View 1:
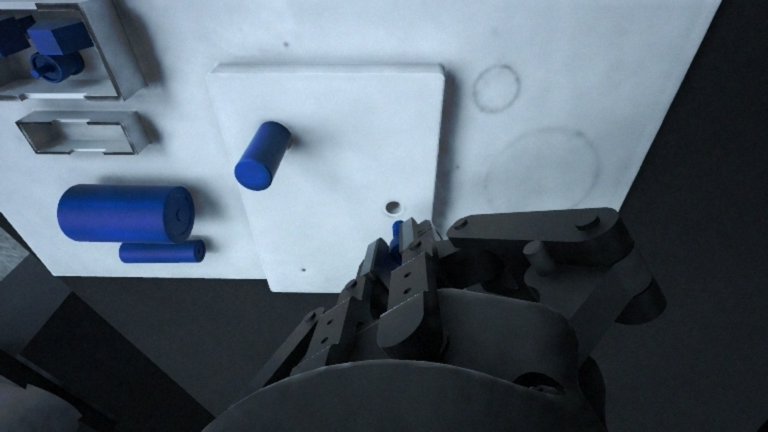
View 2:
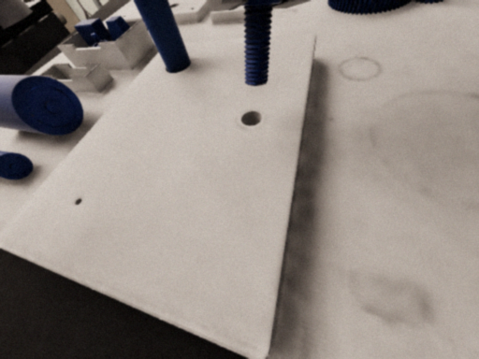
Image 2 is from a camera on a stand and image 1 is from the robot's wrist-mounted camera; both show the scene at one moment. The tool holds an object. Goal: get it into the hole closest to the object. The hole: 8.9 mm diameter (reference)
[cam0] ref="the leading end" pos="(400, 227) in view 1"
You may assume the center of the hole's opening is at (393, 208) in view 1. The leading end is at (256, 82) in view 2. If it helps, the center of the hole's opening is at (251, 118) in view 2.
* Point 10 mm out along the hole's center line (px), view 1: (393, 219)
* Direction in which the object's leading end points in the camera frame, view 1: [-0.02, -0.43, 0.90]
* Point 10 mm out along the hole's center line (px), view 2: (248, 98)
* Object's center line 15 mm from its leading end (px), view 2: (257, 27)
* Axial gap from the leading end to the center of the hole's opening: 16.4 mm
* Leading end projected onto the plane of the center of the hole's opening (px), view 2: (259, 118)
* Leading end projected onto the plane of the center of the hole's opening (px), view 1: (399, 207)

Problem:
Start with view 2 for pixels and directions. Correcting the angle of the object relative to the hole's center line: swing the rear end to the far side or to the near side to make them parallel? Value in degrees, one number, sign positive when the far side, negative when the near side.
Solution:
-13

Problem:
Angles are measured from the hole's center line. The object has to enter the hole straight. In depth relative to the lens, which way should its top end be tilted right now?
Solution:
Toward the lens

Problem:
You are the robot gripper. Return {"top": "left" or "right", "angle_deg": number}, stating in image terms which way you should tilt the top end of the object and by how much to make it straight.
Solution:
{"top": "left", "angle_deg": 7}

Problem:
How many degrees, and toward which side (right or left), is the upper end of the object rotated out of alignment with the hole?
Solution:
7° to the right

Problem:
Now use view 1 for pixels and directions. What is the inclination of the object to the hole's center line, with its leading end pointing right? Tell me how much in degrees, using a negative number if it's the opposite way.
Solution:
-3
